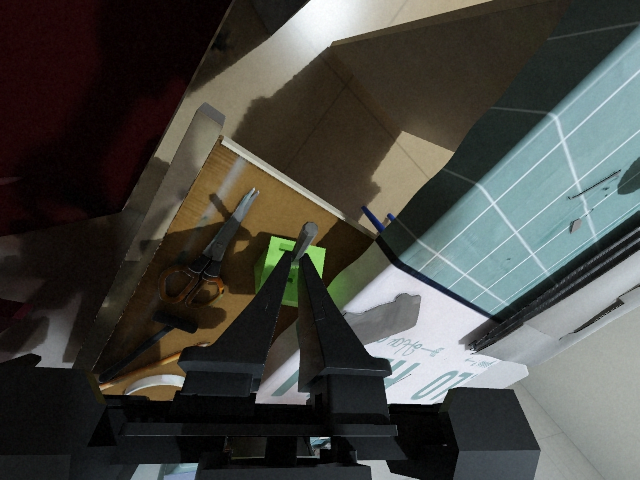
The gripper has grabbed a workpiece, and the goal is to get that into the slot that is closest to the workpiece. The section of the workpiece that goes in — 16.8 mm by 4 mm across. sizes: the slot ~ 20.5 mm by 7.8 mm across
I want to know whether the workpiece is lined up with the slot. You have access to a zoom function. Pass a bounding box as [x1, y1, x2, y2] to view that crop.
[240, 230, 340, 330]
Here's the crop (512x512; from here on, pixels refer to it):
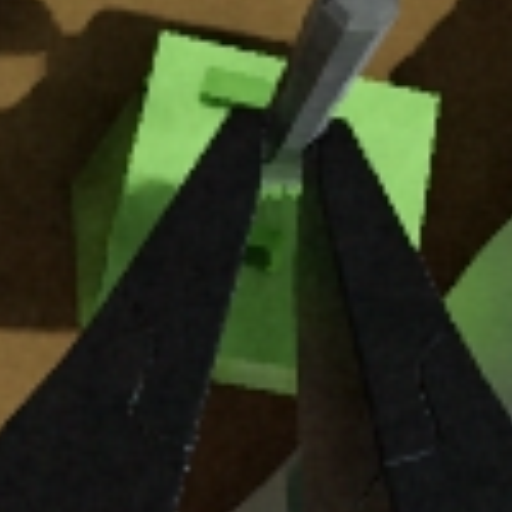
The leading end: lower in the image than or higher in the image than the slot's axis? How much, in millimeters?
0.5 mm higher
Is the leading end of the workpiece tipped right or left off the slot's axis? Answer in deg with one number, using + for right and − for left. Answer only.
3.1
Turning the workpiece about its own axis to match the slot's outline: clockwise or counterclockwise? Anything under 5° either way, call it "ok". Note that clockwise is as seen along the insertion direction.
Clockwise
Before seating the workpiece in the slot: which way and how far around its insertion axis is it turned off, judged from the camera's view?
counterclockwise 10.1°
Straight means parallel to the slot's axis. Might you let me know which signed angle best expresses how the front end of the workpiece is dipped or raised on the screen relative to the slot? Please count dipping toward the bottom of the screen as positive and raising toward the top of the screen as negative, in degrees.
-4.0°
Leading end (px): (257, 188)
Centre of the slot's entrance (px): (226, 240)
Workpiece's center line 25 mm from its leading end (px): (276, 152)
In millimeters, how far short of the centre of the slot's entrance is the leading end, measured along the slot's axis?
Unclear from nearly end-on: roughly 16 to 39 mm. A look from the side would help.
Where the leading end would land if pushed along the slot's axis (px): (226, 237)
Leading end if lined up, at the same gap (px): (256, 191)
